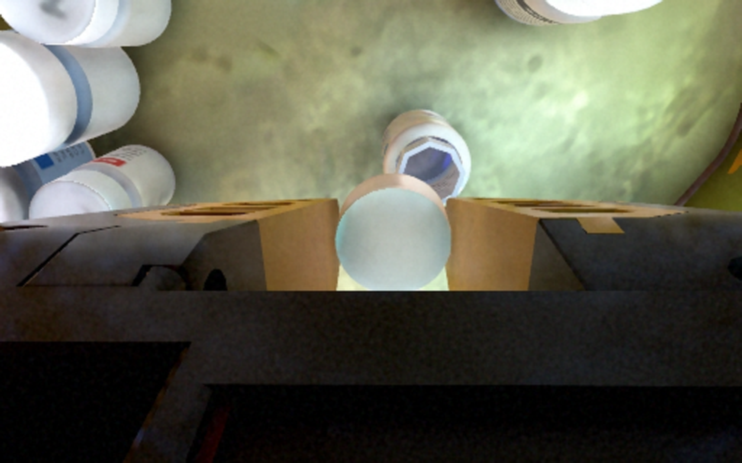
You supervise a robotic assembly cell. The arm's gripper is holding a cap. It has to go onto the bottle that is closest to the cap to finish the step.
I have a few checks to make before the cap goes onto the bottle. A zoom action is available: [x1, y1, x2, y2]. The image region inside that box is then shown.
[250, 80, 480, 310]
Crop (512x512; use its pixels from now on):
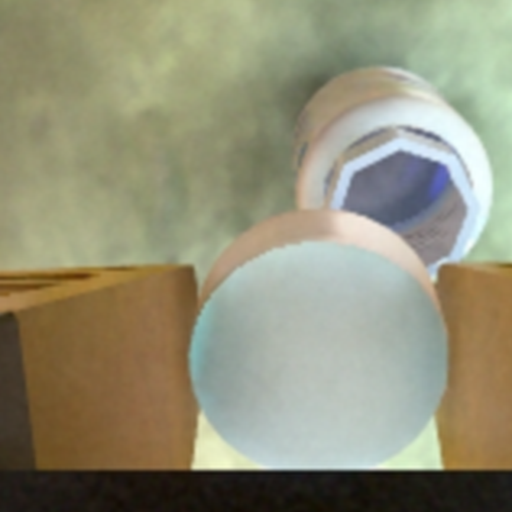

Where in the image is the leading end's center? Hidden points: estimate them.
(317, 323)

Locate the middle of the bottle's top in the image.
(404, 215)

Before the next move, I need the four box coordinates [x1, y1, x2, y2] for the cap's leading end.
[197, 207, 439, 430]

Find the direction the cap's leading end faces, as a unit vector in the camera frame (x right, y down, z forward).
[0.03, -0.38, 0.93]

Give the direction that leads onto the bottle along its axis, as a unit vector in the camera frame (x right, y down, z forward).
[0.00, -0.34, 0.94]

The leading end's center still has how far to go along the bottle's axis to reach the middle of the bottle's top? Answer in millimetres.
29 mm

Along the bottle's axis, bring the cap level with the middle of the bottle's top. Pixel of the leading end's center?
(308, 243)

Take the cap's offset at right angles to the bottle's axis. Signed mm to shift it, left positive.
-12 mm

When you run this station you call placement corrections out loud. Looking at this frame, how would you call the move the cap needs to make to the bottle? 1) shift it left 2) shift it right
2

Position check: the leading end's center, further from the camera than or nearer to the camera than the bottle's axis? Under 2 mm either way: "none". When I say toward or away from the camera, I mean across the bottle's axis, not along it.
none
